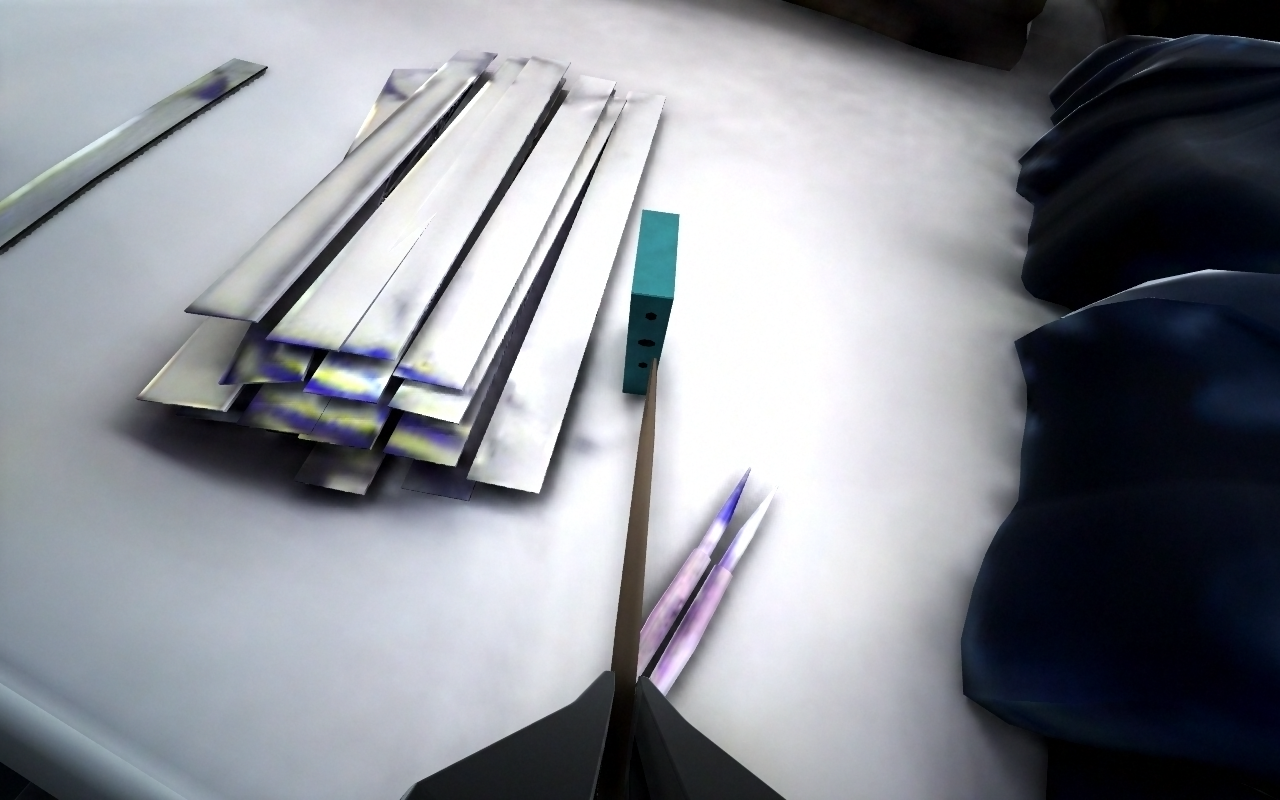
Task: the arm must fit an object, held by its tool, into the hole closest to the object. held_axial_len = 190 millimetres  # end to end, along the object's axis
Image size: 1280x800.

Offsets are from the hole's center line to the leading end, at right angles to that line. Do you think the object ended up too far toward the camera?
No
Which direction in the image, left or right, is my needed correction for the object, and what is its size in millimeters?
Left, 3.9 mm
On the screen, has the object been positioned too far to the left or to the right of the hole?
It has been positioned too far to the right.
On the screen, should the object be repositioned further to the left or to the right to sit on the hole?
It should be repositioned further to the left.
